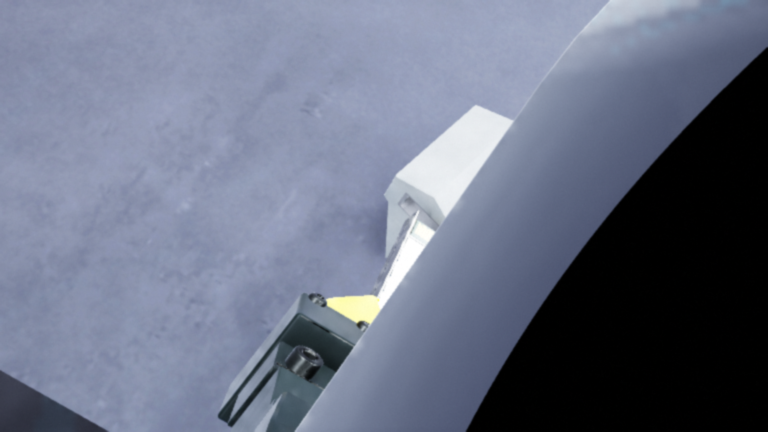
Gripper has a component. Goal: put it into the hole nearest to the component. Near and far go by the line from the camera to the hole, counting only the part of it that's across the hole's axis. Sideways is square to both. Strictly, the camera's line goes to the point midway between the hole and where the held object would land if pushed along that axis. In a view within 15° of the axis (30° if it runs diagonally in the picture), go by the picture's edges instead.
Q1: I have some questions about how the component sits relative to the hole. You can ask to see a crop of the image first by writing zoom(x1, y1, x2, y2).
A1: zoom(360, 160, 500, 300)
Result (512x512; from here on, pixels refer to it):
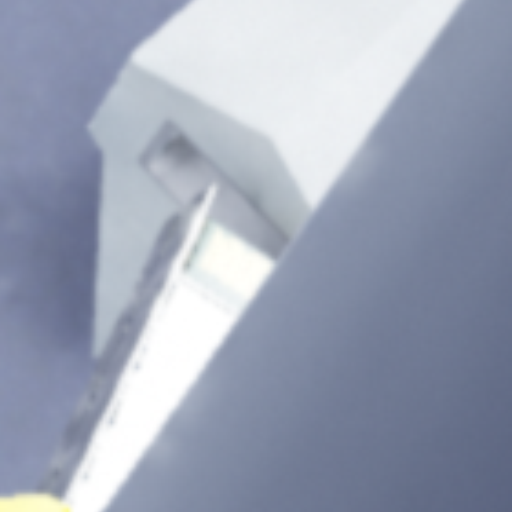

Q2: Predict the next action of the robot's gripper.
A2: Swing the component's tail end 18° up in the image and 10° away from the camera, pivoting on its leading end. Turn it 8° counterclockwise, as seen from its tail end. Shift the component 4 mm up in the image and 8 mm away from the camera. Then guide it straight in.

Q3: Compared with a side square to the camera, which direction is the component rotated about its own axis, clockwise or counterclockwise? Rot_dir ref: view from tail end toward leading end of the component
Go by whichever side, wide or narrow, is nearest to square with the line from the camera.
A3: clockwise
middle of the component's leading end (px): (255, 237)
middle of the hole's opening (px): (216, 205)
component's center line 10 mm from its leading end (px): (214, 327)
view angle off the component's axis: 56°
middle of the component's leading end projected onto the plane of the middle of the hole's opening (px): (279, 213)
